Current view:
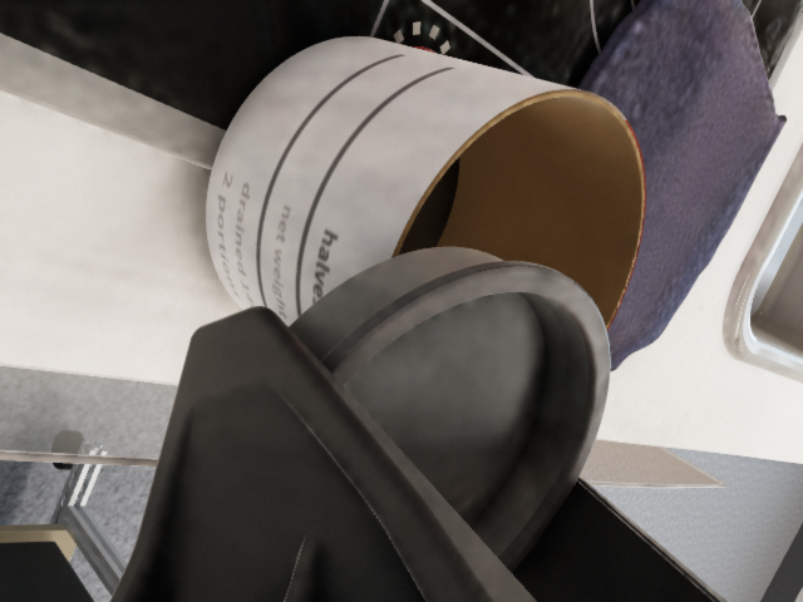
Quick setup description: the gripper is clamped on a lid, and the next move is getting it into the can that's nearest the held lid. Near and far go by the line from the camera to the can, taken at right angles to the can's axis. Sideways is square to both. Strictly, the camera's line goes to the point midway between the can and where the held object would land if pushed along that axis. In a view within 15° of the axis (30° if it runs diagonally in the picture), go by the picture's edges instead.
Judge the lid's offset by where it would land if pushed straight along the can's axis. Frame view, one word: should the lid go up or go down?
up
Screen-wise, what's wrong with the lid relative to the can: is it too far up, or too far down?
It's too far down on the screen.
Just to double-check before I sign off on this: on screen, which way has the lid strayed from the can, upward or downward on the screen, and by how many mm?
Downward, 30.8 mm
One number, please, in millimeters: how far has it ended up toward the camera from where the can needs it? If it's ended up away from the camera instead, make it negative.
+14.9 mm
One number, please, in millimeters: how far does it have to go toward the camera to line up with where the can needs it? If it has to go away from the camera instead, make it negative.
-14.9 mm
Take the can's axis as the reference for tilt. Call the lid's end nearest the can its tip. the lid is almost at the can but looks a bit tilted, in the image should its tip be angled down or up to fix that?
its tip should be angled down.
